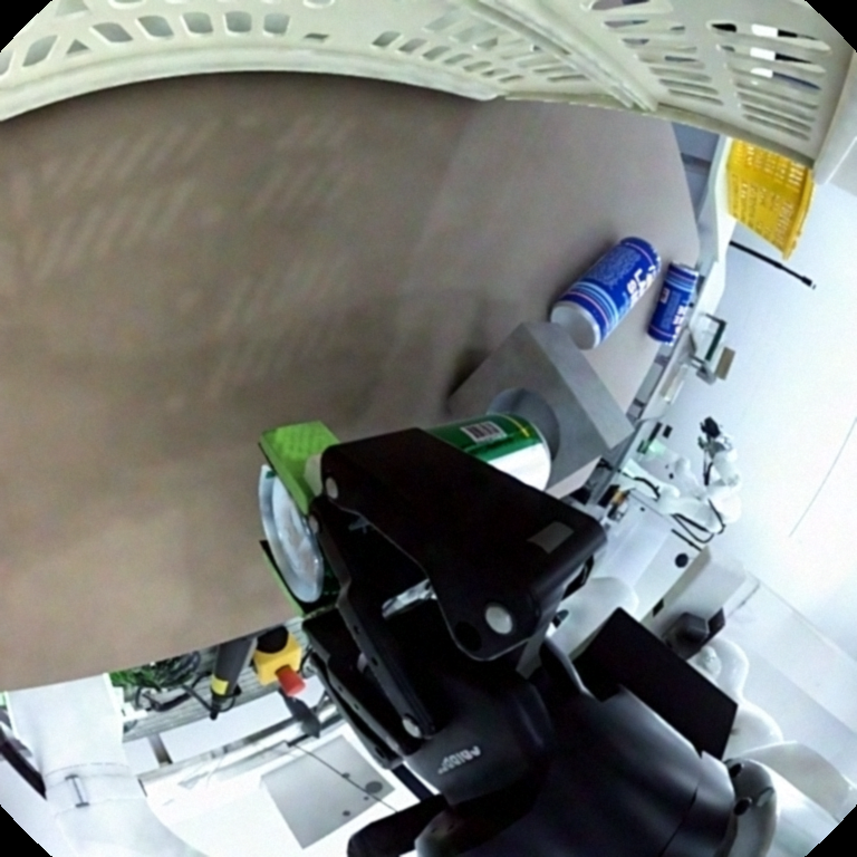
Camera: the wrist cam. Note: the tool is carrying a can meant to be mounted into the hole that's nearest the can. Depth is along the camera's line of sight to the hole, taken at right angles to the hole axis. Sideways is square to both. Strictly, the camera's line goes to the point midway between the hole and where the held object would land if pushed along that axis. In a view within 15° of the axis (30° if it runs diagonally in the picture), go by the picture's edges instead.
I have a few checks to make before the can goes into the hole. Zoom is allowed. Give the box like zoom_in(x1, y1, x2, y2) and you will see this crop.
zoom_in(230, 170, 750, 690)
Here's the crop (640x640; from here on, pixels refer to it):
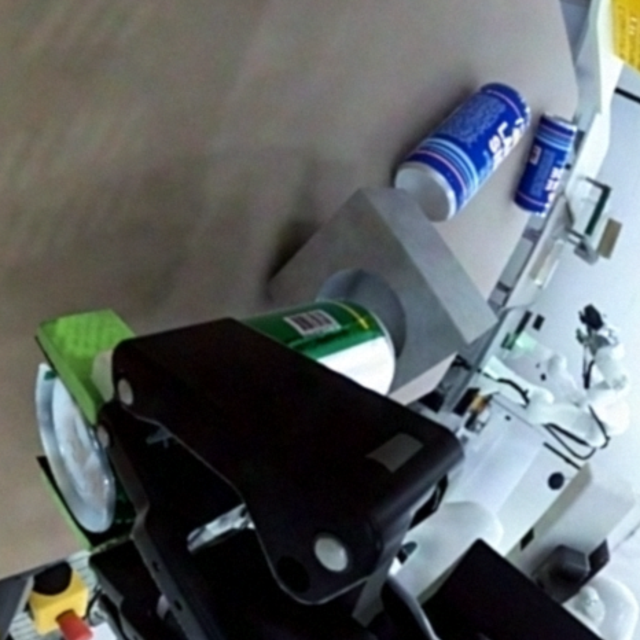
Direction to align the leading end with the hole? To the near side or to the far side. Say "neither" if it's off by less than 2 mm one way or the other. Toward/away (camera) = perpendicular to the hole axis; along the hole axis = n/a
Far side
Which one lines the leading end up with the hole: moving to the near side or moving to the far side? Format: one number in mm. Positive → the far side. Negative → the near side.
+11.9
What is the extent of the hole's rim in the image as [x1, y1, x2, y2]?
[314, 268, 406, 375]
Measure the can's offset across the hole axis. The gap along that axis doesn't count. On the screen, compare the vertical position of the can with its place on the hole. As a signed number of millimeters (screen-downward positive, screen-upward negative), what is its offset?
+12.4 mm
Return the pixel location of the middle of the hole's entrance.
(357, 323)
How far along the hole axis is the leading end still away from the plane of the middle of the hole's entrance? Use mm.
31.8 mm
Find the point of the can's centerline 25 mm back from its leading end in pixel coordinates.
(314, 366)
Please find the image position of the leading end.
(350, 354)
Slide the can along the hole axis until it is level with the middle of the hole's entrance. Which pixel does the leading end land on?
(384, 337)
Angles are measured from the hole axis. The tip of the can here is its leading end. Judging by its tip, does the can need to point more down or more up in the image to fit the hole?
up
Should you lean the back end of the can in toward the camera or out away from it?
toward
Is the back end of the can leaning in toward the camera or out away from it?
away
